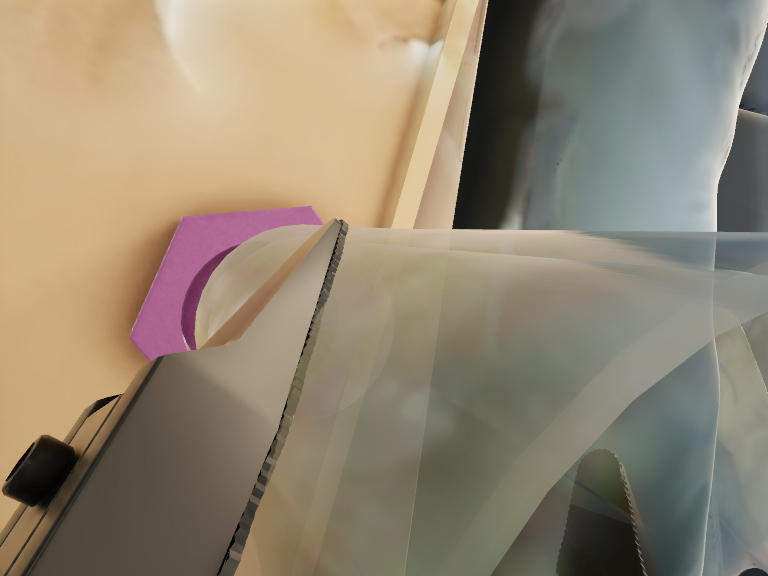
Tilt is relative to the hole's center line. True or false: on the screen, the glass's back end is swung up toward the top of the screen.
False
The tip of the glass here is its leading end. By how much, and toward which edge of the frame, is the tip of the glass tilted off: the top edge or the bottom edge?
3° toward the top edge
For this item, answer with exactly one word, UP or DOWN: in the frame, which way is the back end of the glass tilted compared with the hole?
DOWN
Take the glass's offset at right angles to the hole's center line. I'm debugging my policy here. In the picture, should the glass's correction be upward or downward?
Downward
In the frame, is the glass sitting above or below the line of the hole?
Above
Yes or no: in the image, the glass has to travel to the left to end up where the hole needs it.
No
